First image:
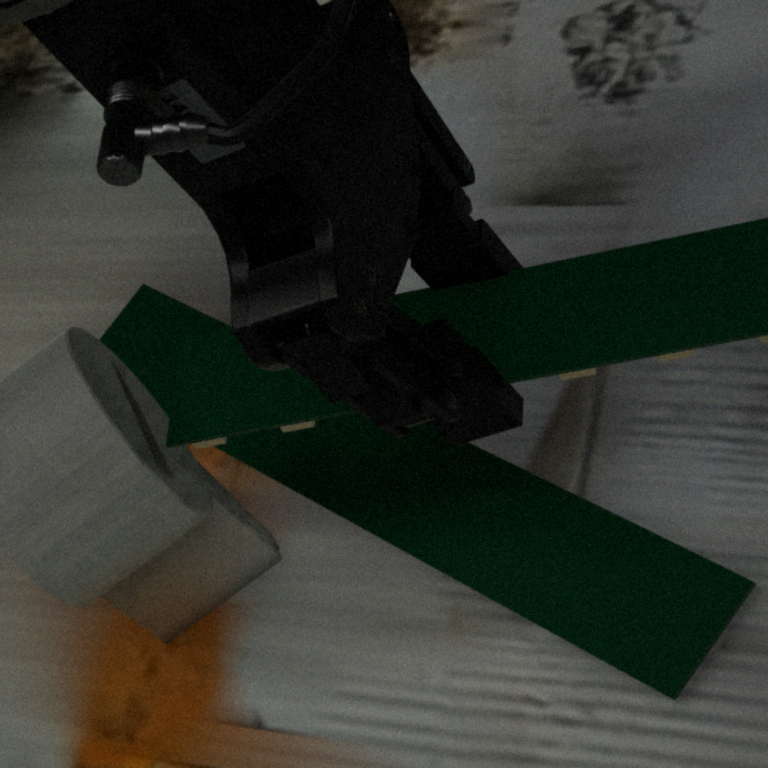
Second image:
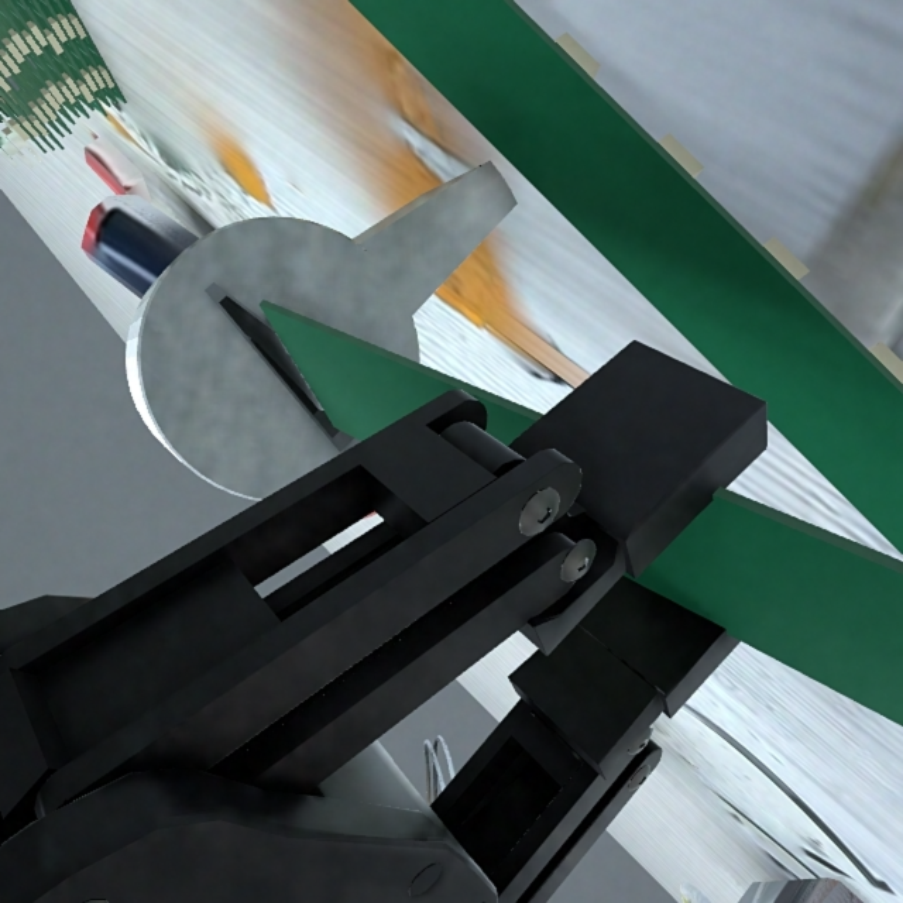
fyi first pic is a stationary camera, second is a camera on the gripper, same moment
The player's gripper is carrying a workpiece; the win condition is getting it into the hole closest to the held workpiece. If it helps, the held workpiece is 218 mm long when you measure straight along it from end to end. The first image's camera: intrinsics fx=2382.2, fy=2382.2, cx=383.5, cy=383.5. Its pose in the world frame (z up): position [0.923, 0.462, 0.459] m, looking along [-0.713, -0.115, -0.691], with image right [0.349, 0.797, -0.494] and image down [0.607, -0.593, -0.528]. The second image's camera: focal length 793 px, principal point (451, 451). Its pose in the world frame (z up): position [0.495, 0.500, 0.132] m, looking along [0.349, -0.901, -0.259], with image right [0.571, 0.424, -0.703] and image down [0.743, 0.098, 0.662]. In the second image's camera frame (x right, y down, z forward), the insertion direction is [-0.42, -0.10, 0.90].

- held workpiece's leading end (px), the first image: (176, 394)
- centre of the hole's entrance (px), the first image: (141, 419)
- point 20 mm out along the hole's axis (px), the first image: (210, 367)
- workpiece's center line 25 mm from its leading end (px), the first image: (274, 375)
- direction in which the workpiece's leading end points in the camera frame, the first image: [-0.92, 0.18, 0.35]
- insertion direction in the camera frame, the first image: [-0.80, 0.59, 0.12]
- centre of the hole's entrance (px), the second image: (290, 362)
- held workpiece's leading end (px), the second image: (304, 364)
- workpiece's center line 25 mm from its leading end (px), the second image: (400, 408)
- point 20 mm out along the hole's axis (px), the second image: (318, 362)
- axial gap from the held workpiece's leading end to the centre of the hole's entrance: 0.99 cm
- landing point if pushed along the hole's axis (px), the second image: (291, 364)
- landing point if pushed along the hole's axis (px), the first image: (142, 420)

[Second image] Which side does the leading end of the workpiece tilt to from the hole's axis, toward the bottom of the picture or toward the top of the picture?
up

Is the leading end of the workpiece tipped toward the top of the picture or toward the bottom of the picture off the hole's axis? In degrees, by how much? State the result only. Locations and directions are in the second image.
17° up

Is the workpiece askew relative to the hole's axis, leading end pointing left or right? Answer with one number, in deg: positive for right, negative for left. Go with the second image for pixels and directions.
-23

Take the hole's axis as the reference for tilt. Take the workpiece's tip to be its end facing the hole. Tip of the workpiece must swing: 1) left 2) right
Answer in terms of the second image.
2

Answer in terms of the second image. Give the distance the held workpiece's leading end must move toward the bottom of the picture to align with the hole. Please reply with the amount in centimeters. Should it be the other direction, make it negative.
-0.03

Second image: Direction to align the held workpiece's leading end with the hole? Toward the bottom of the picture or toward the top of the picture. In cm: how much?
0.03 cm up

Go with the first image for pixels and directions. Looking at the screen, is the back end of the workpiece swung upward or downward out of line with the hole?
downward
